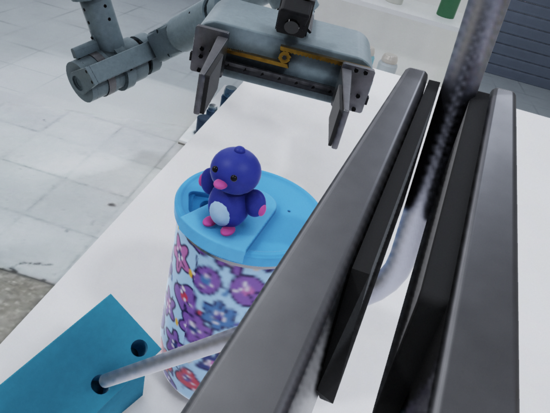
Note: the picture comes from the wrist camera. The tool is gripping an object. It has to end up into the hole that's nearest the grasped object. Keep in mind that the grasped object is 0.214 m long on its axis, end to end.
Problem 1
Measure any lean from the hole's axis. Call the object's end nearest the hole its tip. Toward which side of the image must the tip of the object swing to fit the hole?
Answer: Right
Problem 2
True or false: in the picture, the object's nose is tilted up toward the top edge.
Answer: False
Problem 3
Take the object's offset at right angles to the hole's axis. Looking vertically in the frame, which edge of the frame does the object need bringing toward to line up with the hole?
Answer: The top edge
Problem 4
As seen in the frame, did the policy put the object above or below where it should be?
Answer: Below
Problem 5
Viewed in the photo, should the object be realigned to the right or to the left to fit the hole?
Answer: Right
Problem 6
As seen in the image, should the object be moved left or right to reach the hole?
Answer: Right
